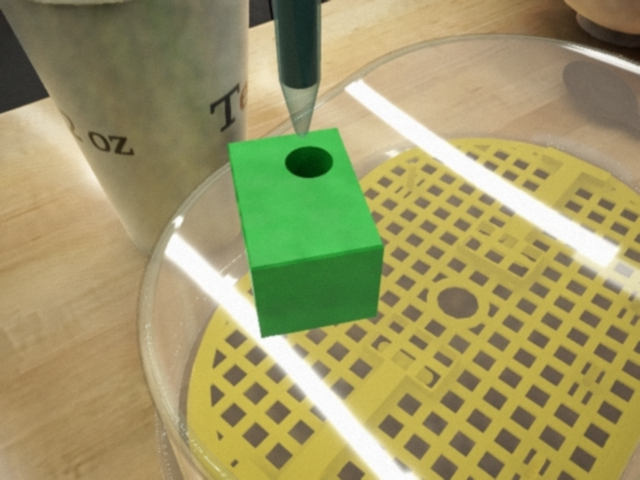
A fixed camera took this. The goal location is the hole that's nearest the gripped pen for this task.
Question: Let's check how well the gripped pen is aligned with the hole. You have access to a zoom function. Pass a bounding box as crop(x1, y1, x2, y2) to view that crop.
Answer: crop(230, 20, 440, 230)
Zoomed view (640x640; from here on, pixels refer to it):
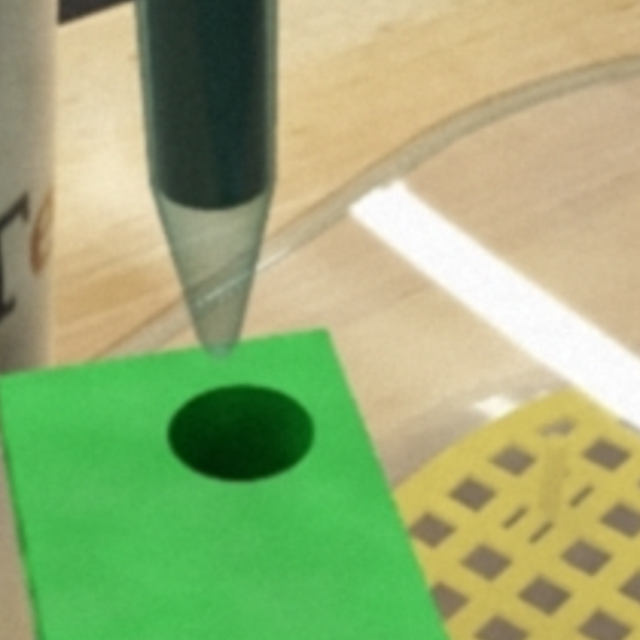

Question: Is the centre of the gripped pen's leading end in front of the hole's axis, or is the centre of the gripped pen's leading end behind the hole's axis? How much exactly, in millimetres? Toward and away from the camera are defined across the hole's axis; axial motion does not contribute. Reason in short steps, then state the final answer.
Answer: Leading end at (219, 352), hole at (241, 432)
Gap along the axis ≈ 6.5 mm
Pushed straight in, it lands at (221, 407)
Its miss has a component of 25.1 px away from the viewer
Scale that way ≈ 7.07 px/mm
Offset = 25.1 / 7.07 = 3.6 mm
Answer: behind, 3.6 mm

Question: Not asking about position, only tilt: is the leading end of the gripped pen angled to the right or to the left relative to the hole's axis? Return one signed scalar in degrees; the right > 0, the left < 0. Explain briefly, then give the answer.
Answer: Leading end at (219, 352)
20 mm back along its center line: (212, 157)
If it were straight, that would be at (211, 158)
The difference has a component of 1.0 px to the right
At about 12.17 px/mm, that's 1.0 / 12.17 = 0.1 mm
Its rear end leans asin(0.1 / 20) = 0° that way
Answer: 0
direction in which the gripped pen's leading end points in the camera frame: [0.00, 0.67, 0.74]
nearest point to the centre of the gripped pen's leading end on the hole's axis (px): (239, 376)
